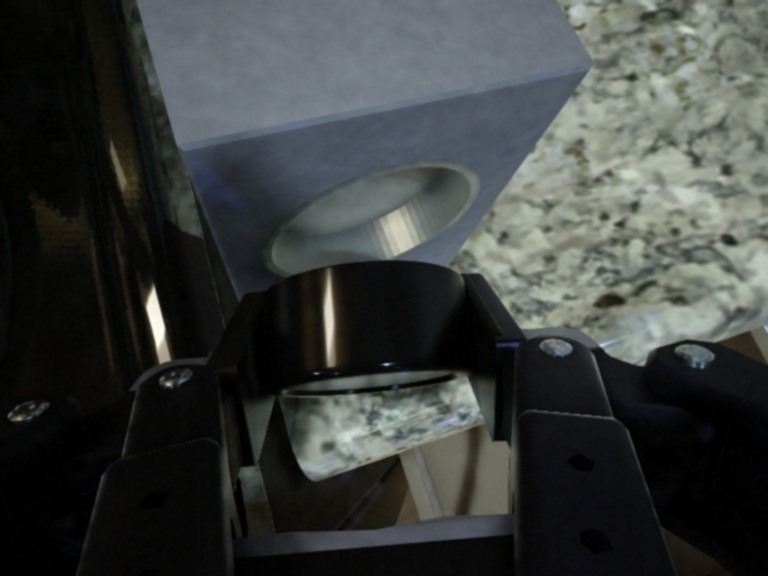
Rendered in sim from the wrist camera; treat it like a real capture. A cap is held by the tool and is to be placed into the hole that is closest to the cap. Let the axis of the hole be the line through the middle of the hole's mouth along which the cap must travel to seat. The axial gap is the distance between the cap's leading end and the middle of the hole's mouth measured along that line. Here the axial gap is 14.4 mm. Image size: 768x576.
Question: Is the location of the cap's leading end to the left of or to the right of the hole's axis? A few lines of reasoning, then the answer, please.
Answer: Leading end at [364, 293], hole at [373, 229]
Gap along the axis ≈ 14.4 mm
Pushed straight in, it lands at [344, 239]
Its miss has a component of 31.0 px to the left
Scale that way ≈ 4.15 px/mm
Offset = 31.0 / 4.15 = 7.5 mm
Final answer: left

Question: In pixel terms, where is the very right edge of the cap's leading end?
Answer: [463, 281]

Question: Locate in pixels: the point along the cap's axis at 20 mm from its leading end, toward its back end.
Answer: [372, 380]

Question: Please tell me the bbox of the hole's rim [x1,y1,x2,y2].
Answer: [272, 167, 470, 275]

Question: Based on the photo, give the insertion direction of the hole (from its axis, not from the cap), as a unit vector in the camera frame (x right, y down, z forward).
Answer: [-0.34, -0.90, 0.27]

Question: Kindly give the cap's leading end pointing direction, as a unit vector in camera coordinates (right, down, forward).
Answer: [-0.10, -0.95, 0.28]
